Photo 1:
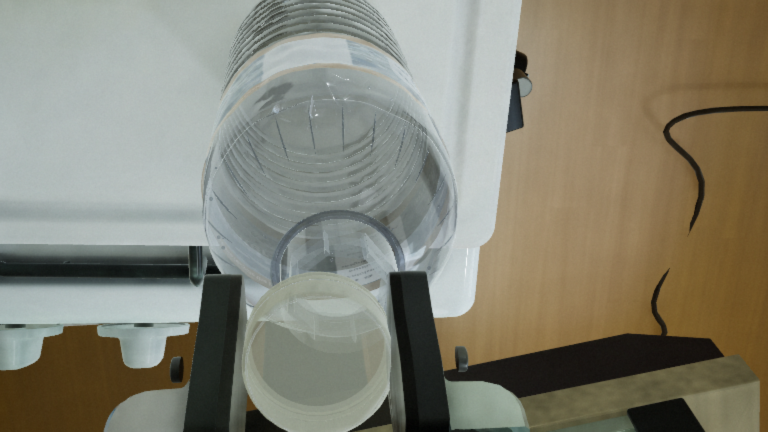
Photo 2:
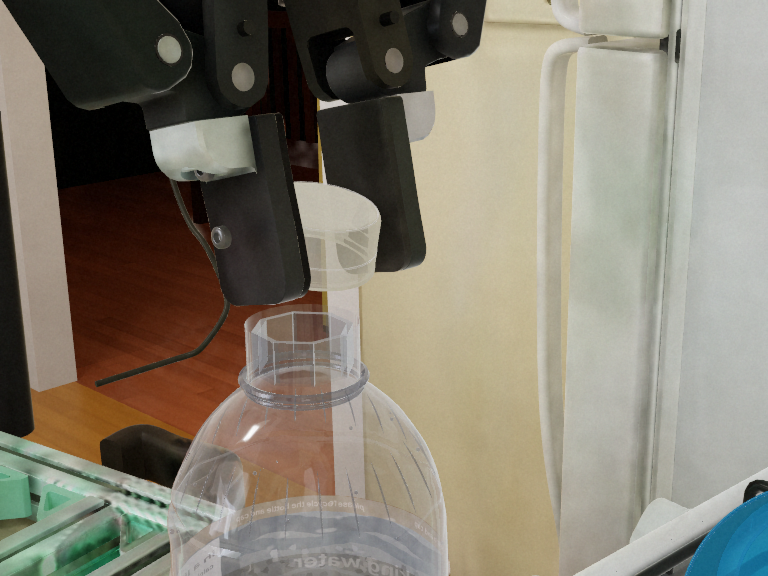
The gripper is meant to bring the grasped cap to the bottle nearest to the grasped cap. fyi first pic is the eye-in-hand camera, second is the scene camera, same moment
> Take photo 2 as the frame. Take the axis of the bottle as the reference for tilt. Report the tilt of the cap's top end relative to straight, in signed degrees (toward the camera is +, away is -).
+9.8°
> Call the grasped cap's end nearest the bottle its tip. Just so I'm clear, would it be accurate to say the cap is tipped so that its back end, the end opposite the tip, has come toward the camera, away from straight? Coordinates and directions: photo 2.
Yes
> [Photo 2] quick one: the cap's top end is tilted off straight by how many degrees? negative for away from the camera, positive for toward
+9.8°
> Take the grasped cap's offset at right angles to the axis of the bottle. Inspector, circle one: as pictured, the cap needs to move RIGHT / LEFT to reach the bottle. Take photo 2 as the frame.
Left
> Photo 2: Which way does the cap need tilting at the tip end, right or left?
Right
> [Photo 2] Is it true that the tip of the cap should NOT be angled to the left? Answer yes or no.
yes
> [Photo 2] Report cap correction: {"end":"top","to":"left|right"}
{"end":"top","to":"left"}
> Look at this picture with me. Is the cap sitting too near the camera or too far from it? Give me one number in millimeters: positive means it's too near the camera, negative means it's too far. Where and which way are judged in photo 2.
-5 mm
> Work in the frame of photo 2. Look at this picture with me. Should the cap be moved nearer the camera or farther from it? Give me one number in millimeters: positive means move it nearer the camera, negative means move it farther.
+5 mm
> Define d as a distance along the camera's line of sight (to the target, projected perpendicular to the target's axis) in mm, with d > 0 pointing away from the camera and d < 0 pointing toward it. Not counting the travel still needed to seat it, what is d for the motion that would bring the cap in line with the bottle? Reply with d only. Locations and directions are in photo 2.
-5
